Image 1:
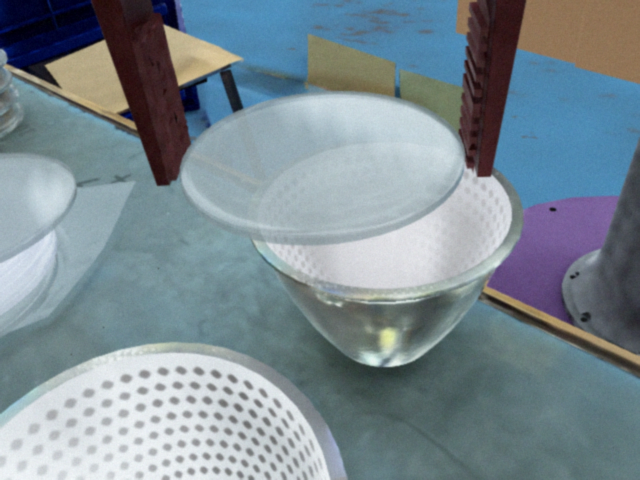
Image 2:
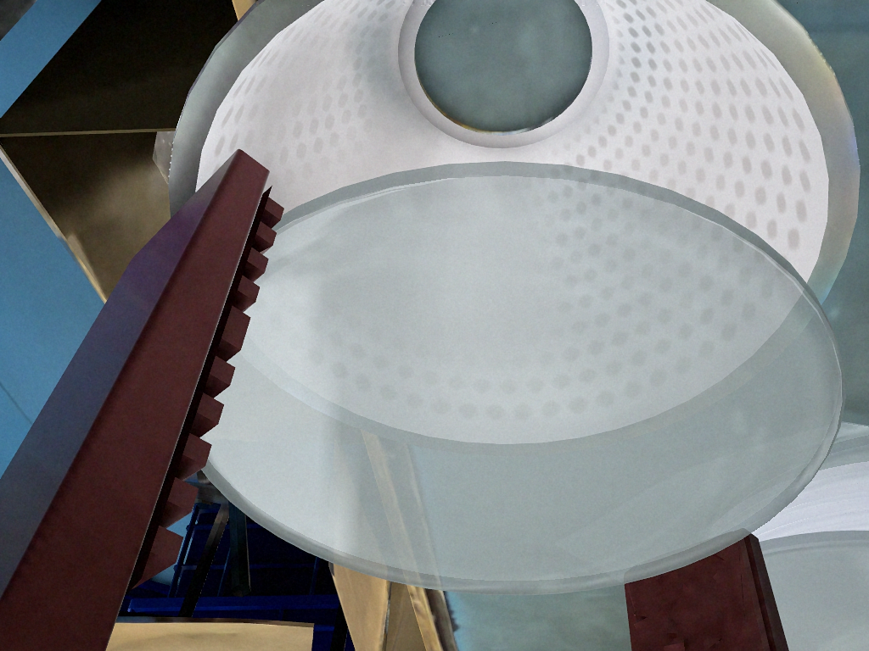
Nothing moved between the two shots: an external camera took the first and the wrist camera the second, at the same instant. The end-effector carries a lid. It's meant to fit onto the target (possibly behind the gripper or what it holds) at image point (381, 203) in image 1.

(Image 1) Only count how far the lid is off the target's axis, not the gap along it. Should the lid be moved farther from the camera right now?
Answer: No
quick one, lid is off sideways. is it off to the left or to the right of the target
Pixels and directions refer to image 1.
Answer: to the left
